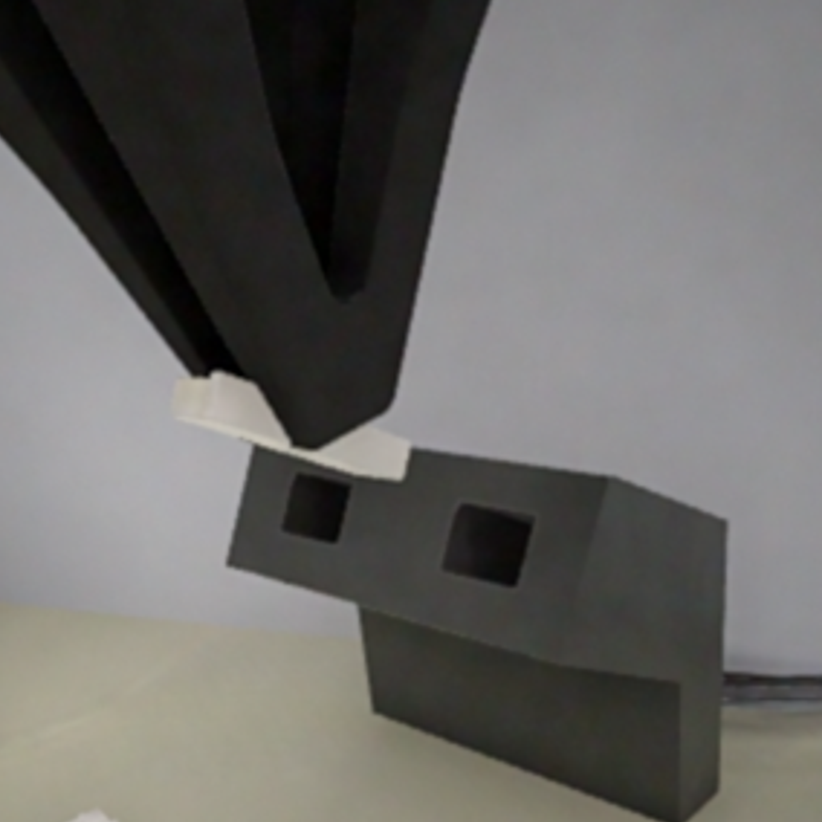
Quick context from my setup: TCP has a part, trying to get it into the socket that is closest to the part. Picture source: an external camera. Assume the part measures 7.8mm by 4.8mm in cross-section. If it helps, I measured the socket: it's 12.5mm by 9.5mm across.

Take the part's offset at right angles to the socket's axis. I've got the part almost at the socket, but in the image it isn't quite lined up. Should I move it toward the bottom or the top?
bottom
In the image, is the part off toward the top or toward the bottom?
Top
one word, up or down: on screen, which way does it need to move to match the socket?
down
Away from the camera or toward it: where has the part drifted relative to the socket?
Away from it
